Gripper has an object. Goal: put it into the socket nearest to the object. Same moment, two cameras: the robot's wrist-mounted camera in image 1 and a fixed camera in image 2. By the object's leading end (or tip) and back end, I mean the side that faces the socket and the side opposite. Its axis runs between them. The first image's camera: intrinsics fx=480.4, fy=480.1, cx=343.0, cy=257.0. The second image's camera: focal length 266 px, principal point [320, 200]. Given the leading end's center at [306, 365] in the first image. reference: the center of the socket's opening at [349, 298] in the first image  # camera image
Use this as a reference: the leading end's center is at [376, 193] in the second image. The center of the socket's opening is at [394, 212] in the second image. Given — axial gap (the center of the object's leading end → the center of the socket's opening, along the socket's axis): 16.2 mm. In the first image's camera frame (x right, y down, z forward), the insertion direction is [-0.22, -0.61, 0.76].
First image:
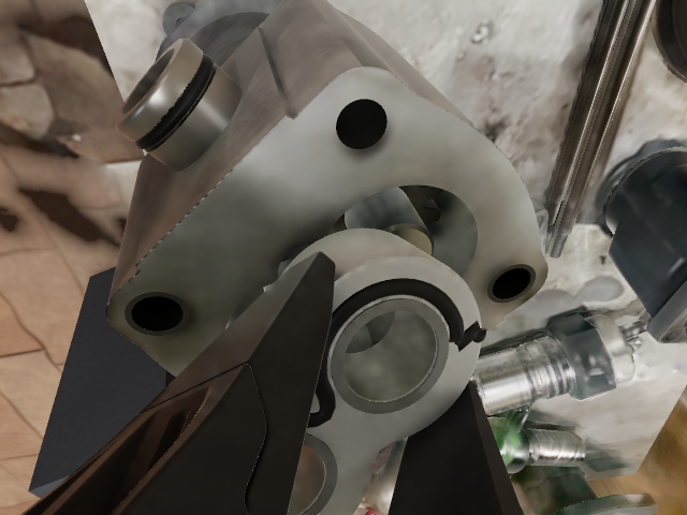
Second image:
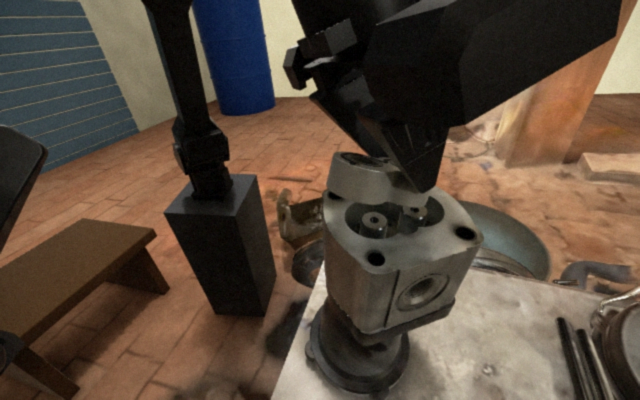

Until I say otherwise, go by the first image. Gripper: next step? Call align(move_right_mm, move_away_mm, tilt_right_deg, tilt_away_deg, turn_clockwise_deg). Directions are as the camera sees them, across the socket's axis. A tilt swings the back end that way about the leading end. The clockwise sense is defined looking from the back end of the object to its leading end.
align(14.4, -1.6, -9, 19, 0)
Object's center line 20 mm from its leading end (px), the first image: [331, 415]
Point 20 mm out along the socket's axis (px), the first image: [368, 356]
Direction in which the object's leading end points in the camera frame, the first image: [-0.31, -0.29, 0.90]
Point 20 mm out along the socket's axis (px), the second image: [398, 190]
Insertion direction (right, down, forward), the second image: [0.02, 0.78, 0.62]
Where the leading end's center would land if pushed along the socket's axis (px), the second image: [374, 211]
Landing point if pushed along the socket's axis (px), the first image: [297, 316]
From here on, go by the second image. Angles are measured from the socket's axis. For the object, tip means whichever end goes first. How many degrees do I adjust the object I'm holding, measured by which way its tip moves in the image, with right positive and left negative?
8°
